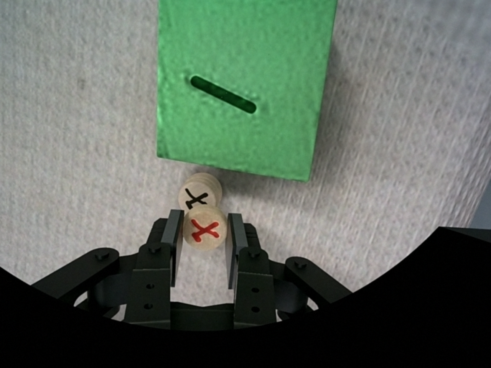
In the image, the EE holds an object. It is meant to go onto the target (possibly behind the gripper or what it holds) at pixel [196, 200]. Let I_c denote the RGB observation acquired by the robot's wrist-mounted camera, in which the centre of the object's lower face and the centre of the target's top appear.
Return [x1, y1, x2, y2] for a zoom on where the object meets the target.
[130, 160, 260, 290]
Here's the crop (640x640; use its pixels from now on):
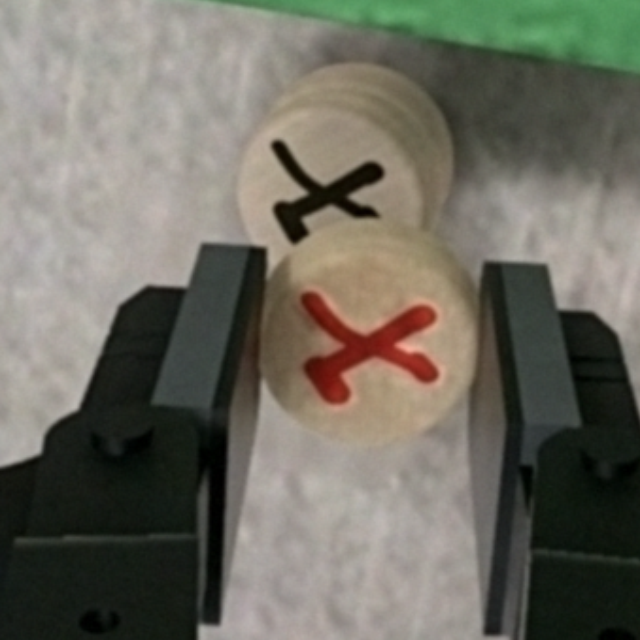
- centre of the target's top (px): (327, 201)
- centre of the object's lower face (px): (371, 311)
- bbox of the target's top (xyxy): [234, 107, 422, 293]
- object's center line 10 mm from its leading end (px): (369, 352)
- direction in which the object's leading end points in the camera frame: [-0.09, -0.33, 0.94]
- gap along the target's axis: 13.8 mm
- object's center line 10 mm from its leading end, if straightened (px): (343, 346)
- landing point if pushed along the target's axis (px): (404, 269)
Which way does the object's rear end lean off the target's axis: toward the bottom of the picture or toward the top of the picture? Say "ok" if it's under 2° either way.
down
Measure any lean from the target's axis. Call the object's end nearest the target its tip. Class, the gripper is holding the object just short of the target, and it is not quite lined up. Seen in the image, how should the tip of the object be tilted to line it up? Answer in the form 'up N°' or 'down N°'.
down 4°
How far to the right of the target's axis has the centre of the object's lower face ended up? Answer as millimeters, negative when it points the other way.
9.3
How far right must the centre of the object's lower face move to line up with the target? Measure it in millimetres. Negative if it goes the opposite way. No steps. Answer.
-9.3
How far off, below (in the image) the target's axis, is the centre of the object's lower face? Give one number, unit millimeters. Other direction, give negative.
7.9
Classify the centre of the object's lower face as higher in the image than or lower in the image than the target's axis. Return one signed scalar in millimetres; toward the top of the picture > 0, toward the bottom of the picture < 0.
-7.9
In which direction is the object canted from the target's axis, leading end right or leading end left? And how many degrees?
left, 15°
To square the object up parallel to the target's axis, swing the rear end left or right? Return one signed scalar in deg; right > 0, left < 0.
-15
